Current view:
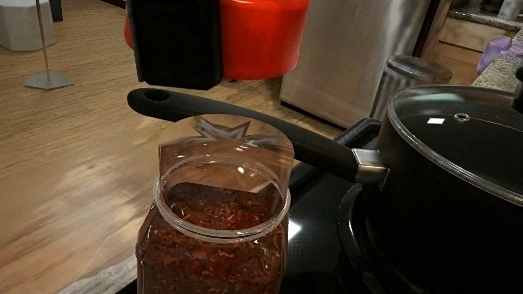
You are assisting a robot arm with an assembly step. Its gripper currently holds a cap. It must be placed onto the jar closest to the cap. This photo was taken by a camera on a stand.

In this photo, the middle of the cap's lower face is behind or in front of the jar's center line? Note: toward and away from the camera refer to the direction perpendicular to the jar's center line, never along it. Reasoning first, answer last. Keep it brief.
Bottom at [214, 46], jar at [228, 143]
Gap along the axis ≈ 34.8 mm
Pushed straight on, it lands at [207, 137]
Its miss has a component of 3.2 px away from the viewer
Scale that way ≈ 1.33 px/mm
Offset = 3.2 / 1.33 = 2.4 mm
So: Behind

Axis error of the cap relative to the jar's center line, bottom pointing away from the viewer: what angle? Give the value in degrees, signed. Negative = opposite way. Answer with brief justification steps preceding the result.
If it were straight, the cap would be seen about 74° from end-on
It's seen about 72° from end-on
Its back end leans 74 - 72 = 2° toward the viewer, so its bottom points away from the viewer
So: +2

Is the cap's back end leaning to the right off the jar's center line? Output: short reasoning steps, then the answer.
Bottom at [214, 46]
10 mm back along its center line: [217, 15]
If it were straight, that would be at [216, 15]
The difference has a component of 1.2 px to the right
At about 3.18 px/mm, that's 1.2 / 3.18 = 0.4 mm
Its back end leans asin(0.4 / 10) = 2° that way, so its bottom points to the left
So: Yes

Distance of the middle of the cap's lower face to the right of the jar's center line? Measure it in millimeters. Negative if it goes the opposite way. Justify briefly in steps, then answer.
Bottom at [214, 46], jar at [228, 143]
Gap along the axis ≈ 34.8 mm
Pushed straight on, it lands at [207, 137]
Its miss has a component of 21.5 px to the left
Scale that way ≈ 2.69 px/mm
Offset = 21.5 / 2.69 = 8.0 mm
So: -8.0
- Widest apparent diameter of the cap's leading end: 174 px
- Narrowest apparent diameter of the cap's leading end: 55 px
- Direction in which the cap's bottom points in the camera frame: [-0.17, 0.84, 0.51]
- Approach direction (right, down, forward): [-0.13, 0.86, 0.50]
